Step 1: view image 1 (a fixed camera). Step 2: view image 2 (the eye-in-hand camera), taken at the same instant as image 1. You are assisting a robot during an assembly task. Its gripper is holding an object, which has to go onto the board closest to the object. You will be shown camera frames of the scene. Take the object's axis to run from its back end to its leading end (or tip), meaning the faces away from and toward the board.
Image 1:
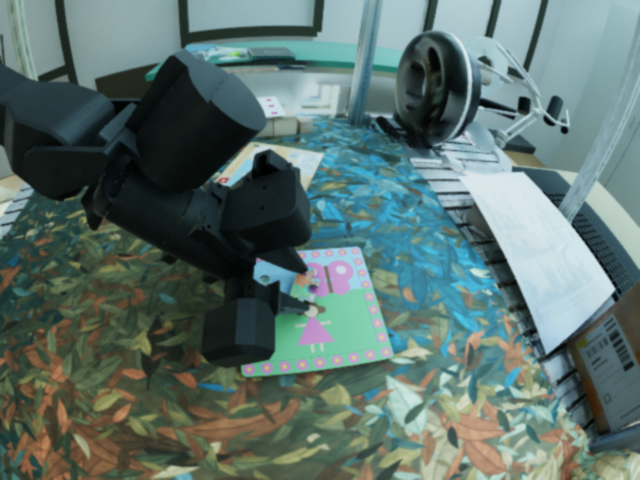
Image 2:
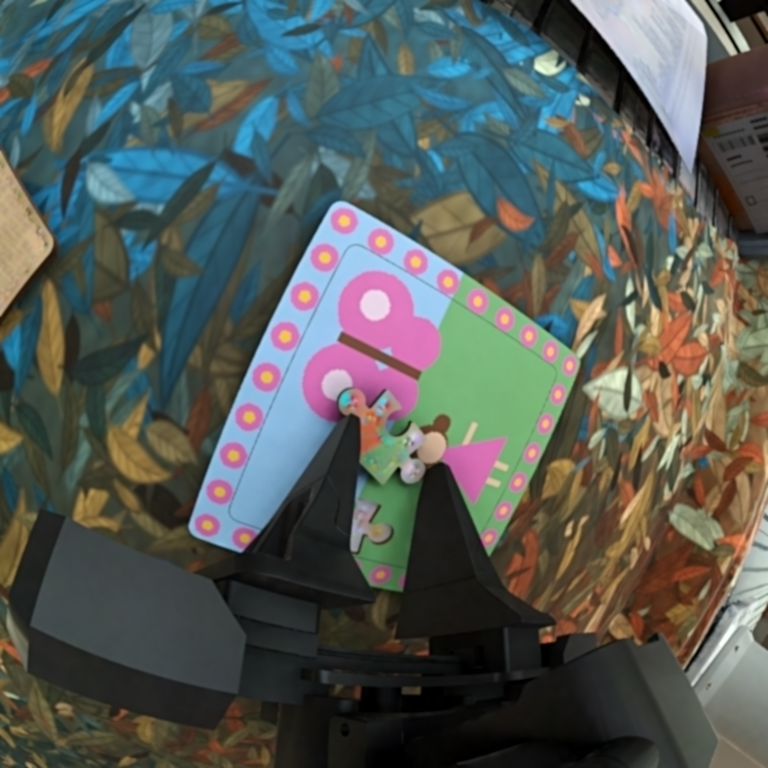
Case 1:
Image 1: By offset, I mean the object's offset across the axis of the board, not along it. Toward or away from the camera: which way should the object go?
Toward the camera

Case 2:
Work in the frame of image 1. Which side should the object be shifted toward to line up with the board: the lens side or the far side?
the lens side

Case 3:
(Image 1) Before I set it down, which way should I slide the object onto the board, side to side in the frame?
Right

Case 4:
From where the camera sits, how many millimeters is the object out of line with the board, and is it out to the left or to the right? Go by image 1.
6.3 mm, to the left

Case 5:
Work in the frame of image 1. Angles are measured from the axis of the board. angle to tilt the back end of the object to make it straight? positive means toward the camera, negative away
-6°

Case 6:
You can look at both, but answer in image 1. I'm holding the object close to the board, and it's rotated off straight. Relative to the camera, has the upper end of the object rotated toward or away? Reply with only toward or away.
toward
